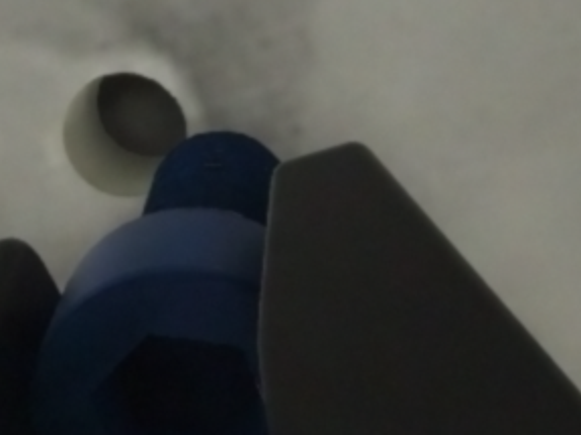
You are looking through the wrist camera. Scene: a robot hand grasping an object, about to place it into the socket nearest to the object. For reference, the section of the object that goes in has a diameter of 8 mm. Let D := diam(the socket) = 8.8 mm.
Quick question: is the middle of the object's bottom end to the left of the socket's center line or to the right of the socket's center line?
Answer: right

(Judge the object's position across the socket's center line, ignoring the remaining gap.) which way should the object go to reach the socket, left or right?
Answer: left

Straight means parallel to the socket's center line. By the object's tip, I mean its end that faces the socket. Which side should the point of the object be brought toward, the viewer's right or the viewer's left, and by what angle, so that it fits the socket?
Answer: The viewer's right, 2°

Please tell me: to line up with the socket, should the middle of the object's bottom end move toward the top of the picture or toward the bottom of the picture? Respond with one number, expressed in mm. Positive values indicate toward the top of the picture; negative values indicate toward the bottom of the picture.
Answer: -0.5

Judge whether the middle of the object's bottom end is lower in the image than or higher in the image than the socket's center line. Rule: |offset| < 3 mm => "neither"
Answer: neither

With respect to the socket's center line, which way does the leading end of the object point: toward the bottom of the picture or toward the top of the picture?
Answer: up

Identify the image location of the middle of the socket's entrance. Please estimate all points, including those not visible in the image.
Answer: (125, 135)

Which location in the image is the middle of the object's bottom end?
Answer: (221, 194)

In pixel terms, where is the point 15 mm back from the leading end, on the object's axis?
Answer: (203, 293)

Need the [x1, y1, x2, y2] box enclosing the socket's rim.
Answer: [63, 73, 186, 195]

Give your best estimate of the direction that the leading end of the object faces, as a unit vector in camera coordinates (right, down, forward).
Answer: [0.08, -0.32, 0.94]

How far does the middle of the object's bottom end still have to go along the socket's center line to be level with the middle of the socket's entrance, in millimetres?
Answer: Unclear from nearly end-on: roughly 15 to 27 mm. A look from the side would settle it.

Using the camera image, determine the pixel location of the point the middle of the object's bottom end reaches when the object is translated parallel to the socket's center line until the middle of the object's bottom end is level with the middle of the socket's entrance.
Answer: (248, 131)

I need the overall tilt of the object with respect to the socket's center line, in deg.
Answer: 6°
